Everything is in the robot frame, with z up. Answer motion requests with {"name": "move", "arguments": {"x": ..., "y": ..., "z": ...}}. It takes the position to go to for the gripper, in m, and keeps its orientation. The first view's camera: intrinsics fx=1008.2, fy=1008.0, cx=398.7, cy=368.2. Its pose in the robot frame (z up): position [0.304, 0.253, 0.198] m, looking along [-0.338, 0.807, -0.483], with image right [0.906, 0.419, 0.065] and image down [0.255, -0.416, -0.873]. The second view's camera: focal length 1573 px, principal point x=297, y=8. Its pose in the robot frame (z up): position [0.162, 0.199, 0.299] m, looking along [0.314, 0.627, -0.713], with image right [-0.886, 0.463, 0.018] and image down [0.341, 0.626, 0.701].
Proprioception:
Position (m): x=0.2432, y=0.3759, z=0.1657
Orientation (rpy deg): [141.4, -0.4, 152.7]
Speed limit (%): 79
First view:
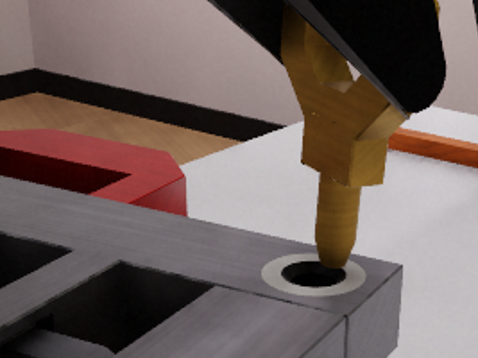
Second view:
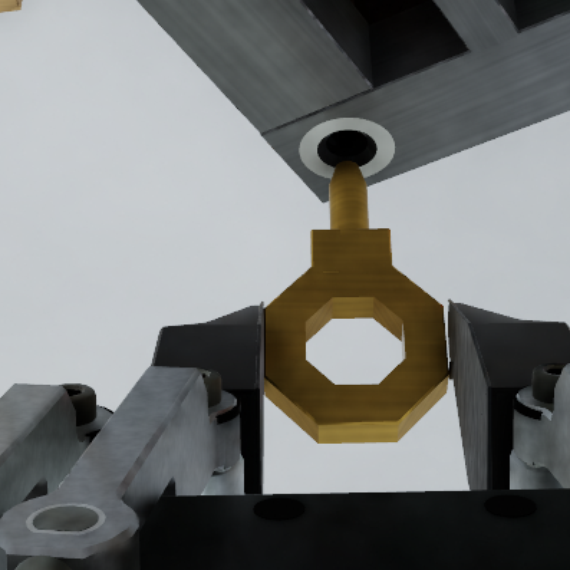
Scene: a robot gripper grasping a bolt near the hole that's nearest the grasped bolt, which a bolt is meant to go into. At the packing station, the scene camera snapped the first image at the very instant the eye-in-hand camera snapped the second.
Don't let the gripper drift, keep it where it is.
{"name": "move", "arguments": {"x": 0.2432, "y": 0.3759, "z": 0.1657}}
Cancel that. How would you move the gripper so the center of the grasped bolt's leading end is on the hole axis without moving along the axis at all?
{"name": "move", "arguments": {"x": 0.2417, "y": 0.3730, "z": 0.1657}}
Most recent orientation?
[141.4, -0.4, 152.7]
